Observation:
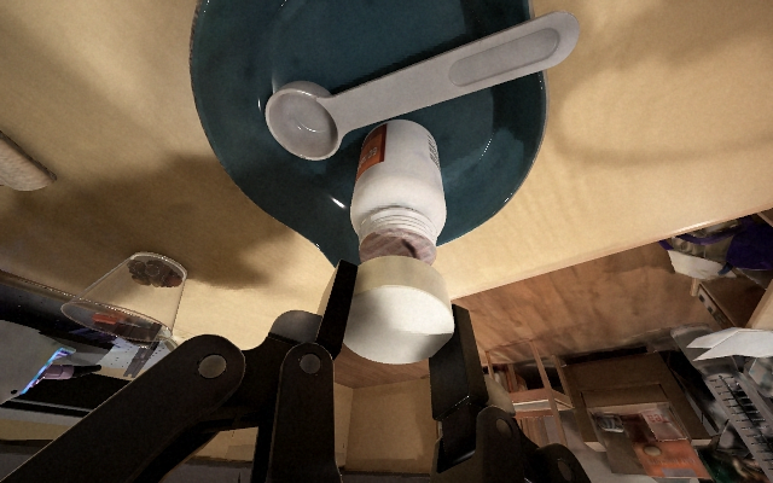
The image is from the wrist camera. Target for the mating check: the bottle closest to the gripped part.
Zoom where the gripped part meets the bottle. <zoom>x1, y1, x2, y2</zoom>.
<zoom>330, 190, 510, 370</zoom>
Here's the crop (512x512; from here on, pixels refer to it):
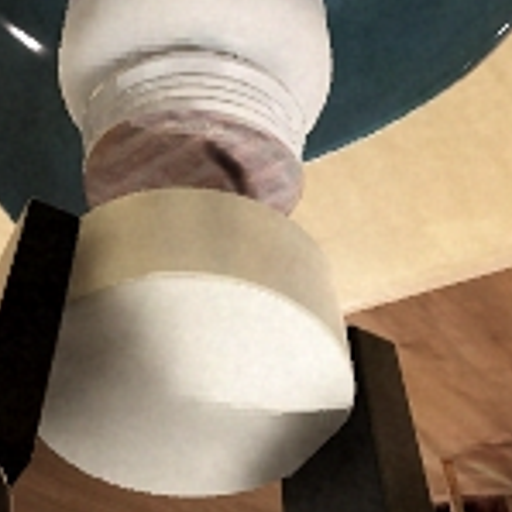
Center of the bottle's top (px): (189, 191)
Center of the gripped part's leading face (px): (186, 306)
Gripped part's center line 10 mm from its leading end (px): (184, 359)
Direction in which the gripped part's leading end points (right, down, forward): [0.05, -0.56, 0.83]
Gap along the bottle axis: 21.6 mm
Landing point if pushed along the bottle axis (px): (188, 189)
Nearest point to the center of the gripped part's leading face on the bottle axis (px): (186, 307)

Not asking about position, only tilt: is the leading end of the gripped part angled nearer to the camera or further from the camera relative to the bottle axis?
Further

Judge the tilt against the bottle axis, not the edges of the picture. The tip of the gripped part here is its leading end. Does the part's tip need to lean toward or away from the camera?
It needs to lean toward the camera.

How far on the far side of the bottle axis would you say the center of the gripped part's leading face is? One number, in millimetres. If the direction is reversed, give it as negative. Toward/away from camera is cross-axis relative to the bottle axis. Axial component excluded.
-0.4

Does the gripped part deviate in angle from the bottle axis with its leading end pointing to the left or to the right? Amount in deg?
0.4° right
